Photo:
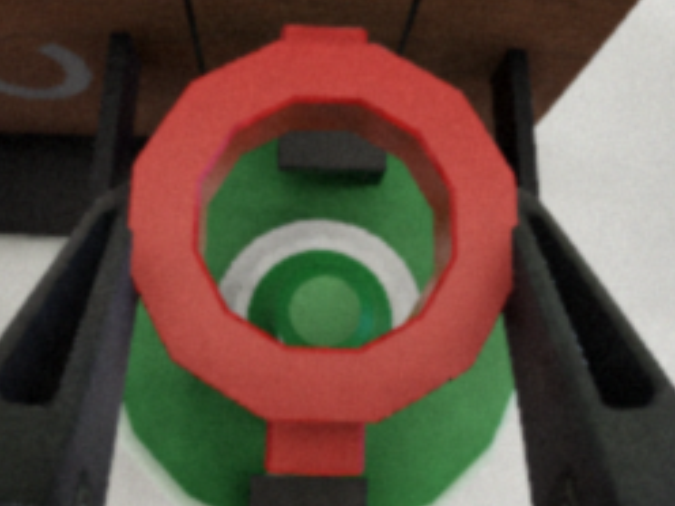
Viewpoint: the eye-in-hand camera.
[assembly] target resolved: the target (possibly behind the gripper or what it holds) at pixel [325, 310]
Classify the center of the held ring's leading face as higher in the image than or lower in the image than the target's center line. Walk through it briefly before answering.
Bottom at [320, 239], target at [325, 310]
Gap along the axis ≈ 18.4 mm
Pushed straight on, it lands at [315, 260]
Its miss has a component of 50.7 px toward the top of the picture
Scale that way ≈ 5.02 px/mm
Offset = 50.7 / 5.02 = 10.1 mm
Final answer: higher

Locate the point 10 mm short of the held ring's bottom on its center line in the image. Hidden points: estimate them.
[324, 225]

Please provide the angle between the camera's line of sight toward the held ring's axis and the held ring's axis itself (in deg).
13°
